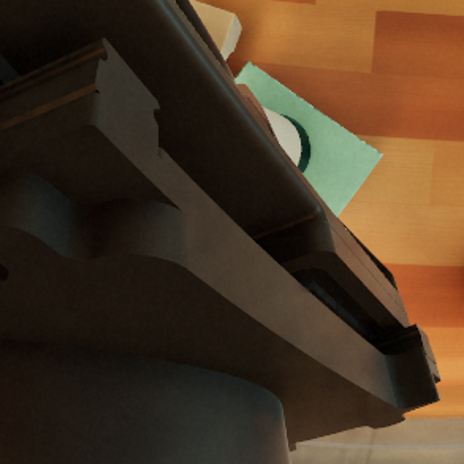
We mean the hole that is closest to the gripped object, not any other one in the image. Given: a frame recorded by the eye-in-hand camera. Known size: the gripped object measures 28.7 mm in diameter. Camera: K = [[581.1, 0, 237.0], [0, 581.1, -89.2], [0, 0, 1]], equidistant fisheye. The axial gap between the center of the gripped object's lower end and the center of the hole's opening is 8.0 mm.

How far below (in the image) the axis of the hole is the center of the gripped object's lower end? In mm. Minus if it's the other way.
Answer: -0.4
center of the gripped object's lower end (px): [264, 149]
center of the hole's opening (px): [272, 150]
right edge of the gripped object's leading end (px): [301, 147]
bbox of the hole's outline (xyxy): [235, 113, 310, 187]
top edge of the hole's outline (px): [272, 113]
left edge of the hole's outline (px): [234, 150]
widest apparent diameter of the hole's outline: 76 px
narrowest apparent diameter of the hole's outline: 74 px
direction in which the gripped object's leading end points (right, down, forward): [0.35, 0.46, 0.82]
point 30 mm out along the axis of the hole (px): [268, 150]
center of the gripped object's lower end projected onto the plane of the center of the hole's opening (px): [265, 149]
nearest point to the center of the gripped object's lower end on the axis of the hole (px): [271, 150]
